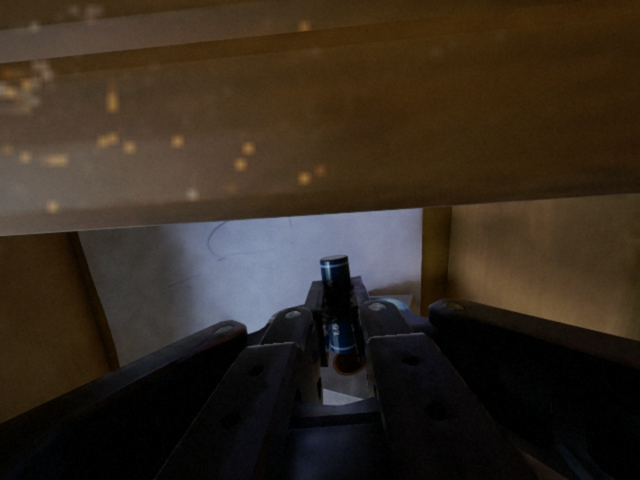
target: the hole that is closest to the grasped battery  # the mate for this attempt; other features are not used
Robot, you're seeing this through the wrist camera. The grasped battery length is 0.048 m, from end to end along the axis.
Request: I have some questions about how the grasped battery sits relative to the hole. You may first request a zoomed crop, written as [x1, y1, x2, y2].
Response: [240, 260, 400, 420]
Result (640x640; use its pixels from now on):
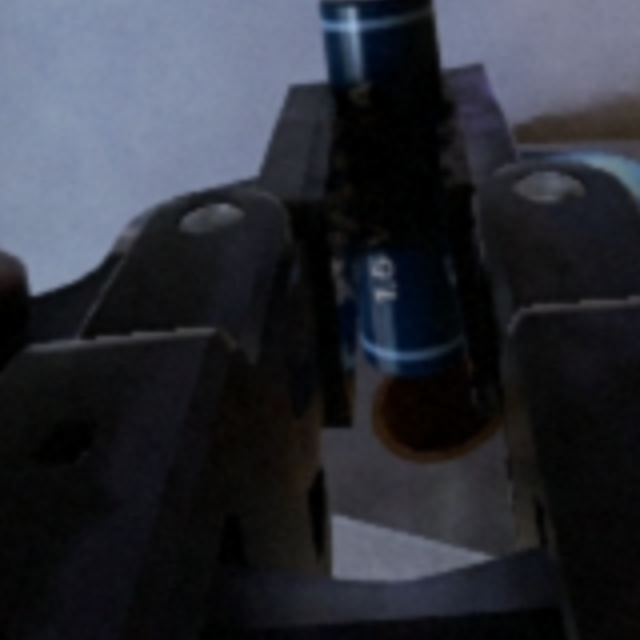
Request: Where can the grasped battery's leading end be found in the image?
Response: (417, 352)
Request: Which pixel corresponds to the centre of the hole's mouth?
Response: (441, 396)
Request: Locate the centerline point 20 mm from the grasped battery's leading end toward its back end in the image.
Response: (397, 203)
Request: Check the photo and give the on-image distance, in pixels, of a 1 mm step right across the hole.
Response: 7.5
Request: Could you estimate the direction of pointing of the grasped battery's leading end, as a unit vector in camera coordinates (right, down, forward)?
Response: [0.13, 0.99, 0.08]
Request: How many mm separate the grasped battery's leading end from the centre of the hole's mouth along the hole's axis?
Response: 9.2 mm
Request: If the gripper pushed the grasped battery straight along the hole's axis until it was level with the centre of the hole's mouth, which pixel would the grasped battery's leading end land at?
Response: (440, 409)
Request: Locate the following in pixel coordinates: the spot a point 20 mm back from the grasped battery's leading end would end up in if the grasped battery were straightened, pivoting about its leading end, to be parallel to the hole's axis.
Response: (364, 220)
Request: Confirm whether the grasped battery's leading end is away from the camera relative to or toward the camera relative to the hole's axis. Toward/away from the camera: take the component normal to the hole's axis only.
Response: Toward
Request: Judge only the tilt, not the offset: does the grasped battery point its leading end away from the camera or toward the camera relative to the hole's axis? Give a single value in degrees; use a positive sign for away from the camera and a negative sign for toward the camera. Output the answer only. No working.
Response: -5
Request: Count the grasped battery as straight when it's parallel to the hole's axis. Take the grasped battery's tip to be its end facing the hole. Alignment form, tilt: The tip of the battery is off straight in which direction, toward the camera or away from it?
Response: The tip is off straight by 5° toward the camera.
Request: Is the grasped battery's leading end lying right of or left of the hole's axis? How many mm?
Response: Left, 0.8 mm
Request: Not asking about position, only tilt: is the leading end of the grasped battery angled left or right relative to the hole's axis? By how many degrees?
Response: Left, 14°
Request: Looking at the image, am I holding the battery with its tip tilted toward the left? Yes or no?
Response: Yes
